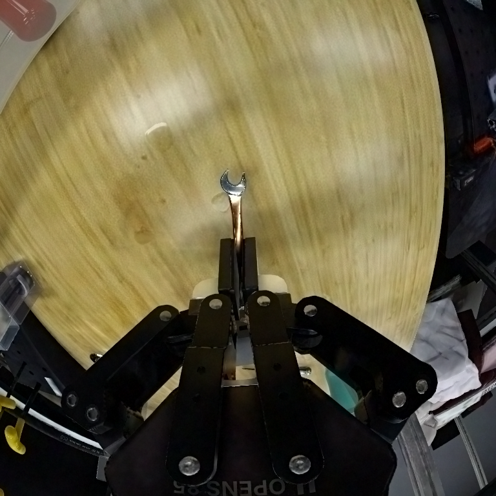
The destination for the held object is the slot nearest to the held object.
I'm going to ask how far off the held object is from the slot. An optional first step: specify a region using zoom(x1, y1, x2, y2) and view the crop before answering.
zoom(210, 290, 310, 390)
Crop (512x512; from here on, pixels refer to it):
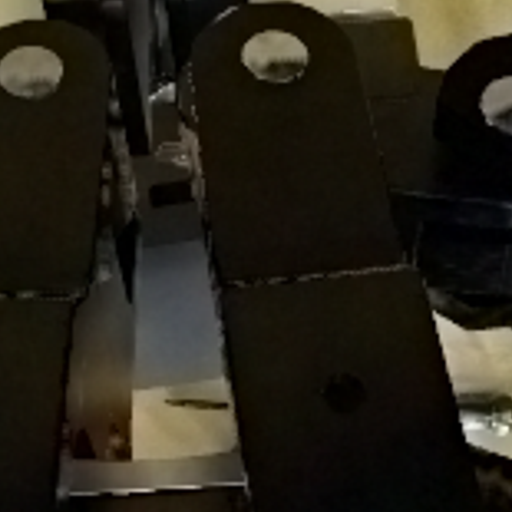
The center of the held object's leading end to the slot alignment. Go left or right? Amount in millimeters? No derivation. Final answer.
left, 0.1 mm
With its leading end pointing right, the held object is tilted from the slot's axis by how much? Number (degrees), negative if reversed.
-5
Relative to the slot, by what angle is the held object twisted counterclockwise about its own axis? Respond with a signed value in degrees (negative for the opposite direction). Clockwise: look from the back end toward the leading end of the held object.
-2
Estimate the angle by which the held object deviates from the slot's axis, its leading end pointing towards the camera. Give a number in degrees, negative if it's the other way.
13
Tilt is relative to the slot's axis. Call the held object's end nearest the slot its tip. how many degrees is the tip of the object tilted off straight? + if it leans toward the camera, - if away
+13°
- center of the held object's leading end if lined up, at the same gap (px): (190, 164)
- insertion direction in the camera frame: [0.13, 0.83, 0.55]
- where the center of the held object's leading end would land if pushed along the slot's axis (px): (197, 188)
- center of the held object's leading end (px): (191, 163)
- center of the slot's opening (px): (196, 189)
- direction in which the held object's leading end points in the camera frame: [0.08, 0.94, 0.34]
